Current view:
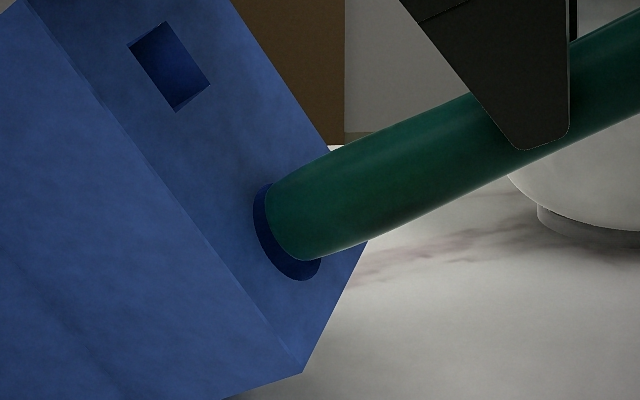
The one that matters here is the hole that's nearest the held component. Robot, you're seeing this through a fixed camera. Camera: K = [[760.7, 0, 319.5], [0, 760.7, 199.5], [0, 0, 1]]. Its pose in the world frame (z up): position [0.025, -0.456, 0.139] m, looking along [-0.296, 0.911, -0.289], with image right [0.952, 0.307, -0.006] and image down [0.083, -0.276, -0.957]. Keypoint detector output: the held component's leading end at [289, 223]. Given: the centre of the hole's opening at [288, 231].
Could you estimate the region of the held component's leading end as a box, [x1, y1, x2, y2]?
[261, 184, 315, 262]
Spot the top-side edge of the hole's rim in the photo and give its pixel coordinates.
[266, 183]
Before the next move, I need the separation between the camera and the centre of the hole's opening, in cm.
20.1 cm
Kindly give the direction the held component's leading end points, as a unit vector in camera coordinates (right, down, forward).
[-0.79, 0.39, 0.47]
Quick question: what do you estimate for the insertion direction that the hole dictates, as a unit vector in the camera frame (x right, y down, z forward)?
[-0.77, 0.37, 0.52]
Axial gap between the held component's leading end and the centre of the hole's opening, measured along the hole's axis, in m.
0.0028 m
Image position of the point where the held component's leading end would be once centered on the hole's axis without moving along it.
[296, 227]
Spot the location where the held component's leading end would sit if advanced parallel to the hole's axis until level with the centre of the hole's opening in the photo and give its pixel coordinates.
[281, 226]
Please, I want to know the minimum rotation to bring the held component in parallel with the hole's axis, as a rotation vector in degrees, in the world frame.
[2, 0, -3]
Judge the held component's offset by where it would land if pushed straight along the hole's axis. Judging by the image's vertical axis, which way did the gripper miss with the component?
Up
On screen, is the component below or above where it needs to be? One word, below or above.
above
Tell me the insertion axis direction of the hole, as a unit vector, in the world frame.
[-0.86, 0.13, -0.50]
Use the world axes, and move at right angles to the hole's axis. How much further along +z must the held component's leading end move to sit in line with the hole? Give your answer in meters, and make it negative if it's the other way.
-0.0017
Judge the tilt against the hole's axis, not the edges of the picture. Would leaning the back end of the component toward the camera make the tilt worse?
No
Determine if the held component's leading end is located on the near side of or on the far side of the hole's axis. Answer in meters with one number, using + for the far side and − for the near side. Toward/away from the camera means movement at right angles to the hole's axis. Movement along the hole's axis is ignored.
-0.0022
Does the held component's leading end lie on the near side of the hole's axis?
yes
